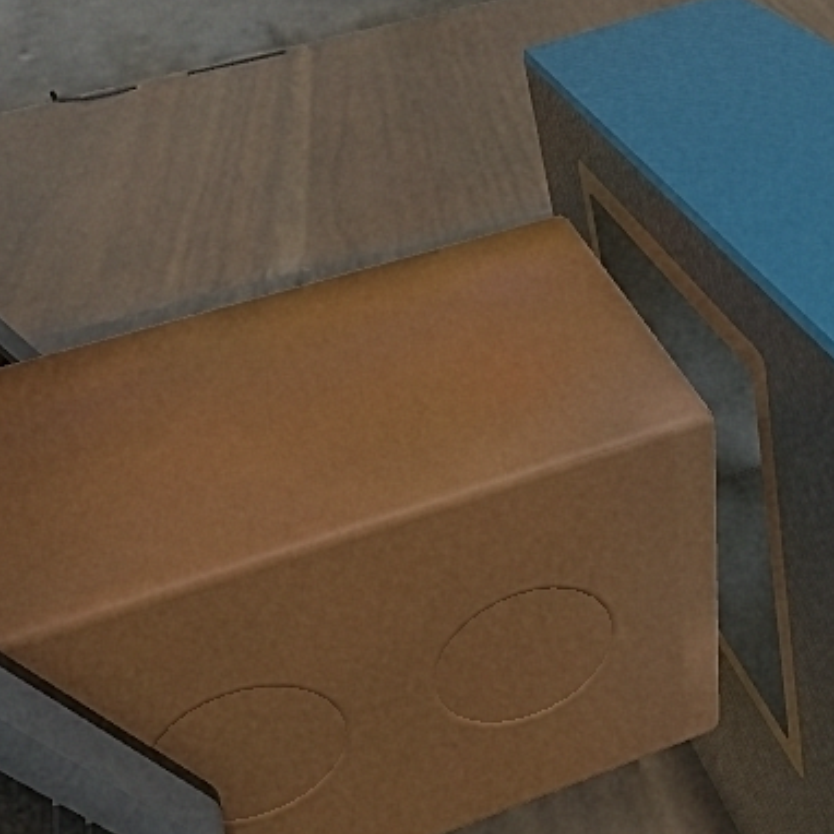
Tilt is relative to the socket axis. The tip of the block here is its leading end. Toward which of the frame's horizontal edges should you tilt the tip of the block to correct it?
Toward the top edge

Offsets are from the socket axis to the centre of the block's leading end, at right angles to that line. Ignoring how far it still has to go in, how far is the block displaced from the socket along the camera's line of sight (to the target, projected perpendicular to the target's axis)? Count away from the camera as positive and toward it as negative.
+3.6 mm

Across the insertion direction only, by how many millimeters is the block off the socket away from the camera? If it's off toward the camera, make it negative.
+3.6 mm

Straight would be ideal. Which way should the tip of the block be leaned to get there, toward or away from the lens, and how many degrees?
Toward the lens, 3°

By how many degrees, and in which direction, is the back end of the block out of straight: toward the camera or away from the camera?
3°, toward the camera

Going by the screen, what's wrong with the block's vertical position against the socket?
It's high

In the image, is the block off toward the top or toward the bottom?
Top
